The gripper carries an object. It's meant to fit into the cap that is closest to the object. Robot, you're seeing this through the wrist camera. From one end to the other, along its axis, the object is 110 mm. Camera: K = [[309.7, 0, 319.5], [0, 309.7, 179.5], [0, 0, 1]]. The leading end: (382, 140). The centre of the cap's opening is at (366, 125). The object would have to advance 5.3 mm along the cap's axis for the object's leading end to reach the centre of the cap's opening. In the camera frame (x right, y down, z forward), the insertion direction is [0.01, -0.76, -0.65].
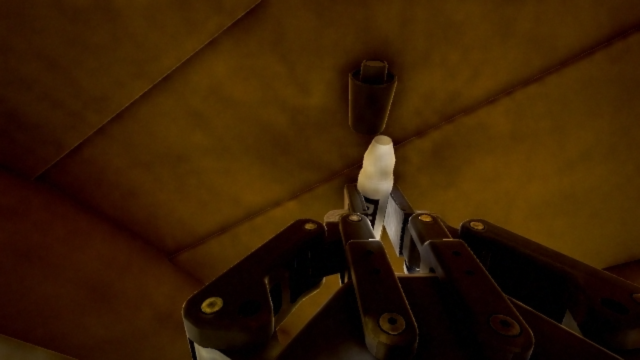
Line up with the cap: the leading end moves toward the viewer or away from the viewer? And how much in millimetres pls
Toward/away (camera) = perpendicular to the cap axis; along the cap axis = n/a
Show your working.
Leading end at (382, 140), cap at (366, 125)
Gap along the axis ≈ 5.3 mm
Pushed straight in, it lands at (384, 130)
Its miss has a component of 2.3 px toward the viewer
Scale that way ≈ 1.18 px/mm
Offset = 2.3 / 1.18 = 1.9 mm
So: Away, 1.9 mm
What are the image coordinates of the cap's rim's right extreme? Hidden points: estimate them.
(383, 127)
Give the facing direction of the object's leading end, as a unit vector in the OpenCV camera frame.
[0.02, -0.75, -0.66]
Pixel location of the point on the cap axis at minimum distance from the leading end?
(365, 135)
